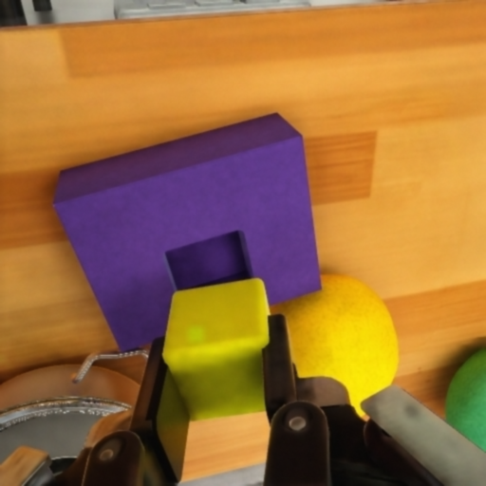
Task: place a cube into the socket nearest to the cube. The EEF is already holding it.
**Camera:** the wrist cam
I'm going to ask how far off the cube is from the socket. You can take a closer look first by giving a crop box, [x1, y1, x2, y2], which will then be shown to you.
[120, 160, 400, 440]
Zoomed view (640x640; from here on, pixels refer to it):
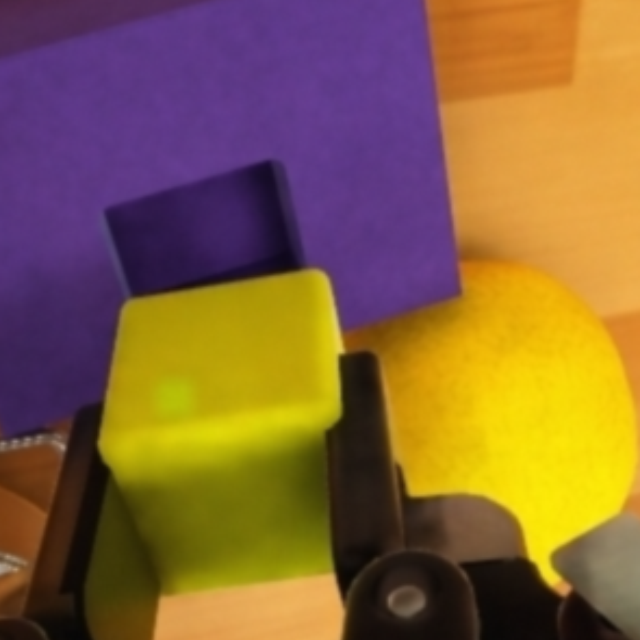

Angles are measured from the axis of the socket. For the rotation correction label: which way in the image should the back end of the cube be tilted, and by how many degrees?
Right, 13°

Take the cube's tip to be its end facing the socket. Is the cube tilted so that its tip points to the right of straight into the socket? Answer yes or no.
yes

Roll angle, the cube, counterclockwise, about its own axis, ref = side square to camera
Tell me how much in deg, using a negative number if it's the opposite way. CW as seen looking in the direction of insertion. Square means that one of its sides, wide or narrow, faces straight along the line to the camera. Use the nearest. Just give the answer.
13

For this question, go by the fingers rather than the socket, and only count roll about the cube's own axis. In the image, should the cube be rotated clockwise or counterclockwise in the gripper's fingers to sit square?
counterclockwise

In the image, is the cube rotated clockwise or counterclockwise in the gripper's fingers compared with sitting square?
clockwise

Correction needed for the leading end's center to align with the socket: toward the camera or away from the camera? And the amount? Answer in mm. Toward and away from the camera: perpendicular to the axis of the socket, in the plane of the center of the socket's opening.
0.5 mm toward
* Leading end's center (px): [243, 357]
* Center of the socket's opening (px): [211, 259]
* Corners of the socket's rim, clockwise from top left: [95, 210], [282, 155], [315, 303], [144, 355]
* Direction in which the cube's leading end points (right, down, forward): [-0.02, -0.52, 0.85]
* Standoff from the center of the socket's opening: 25.0 mm
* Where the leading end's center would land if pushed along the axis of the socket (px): [211, 261]
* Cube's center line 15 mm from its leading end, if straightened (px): [266, 427]
